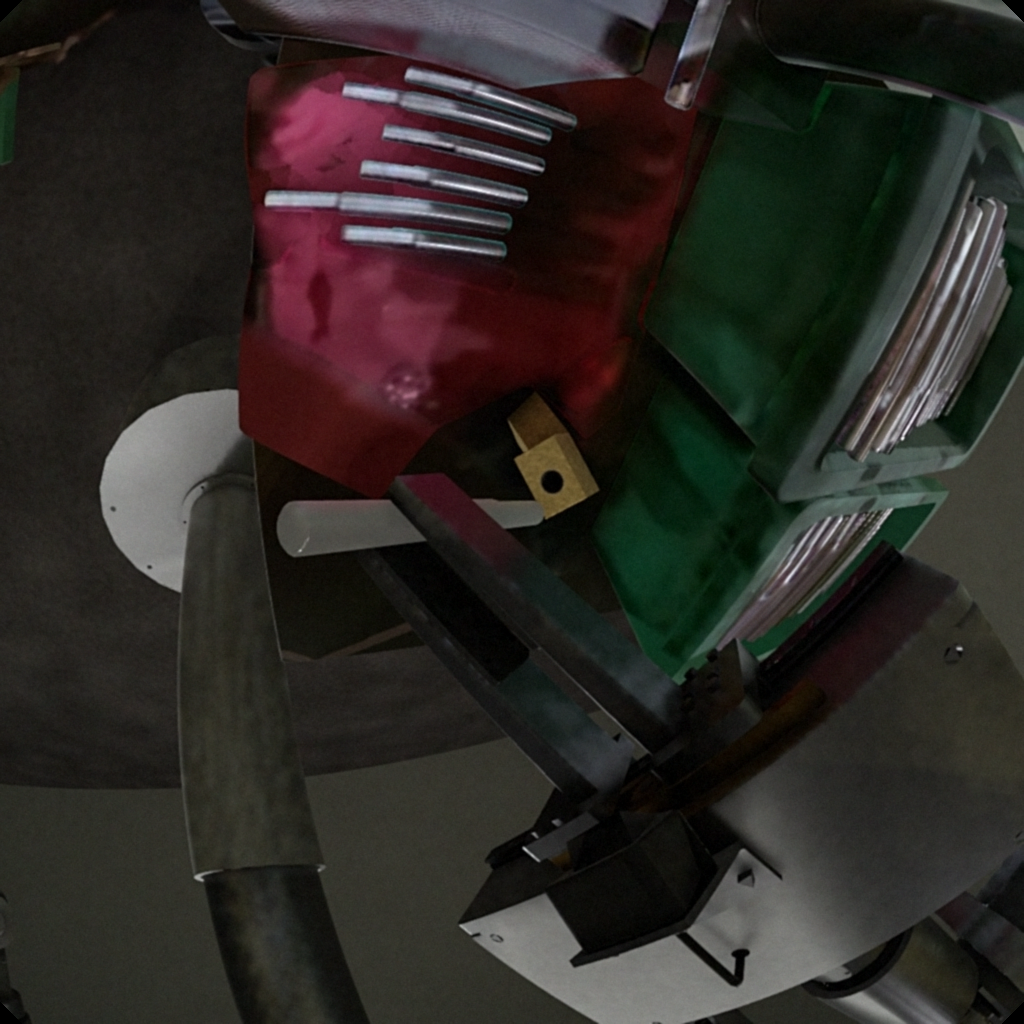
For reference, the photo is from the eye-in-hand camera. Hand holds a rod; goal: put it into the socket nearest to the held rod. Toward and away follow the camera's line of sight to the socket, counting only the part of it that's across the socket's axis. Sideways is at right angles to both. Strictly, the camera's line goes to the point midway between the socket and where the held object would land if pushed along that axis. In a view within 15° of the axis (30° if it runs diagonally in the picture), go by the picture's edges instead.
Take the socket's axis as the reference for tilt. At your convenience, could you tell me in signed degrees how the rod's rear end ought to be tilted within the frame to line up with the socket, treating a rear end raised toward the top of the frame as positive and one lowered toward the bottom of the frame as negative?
-9°
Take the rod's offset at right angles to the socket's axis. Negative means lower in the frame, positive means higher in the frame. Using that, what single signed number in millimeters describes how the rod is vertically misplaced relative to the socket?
-9.4 mm
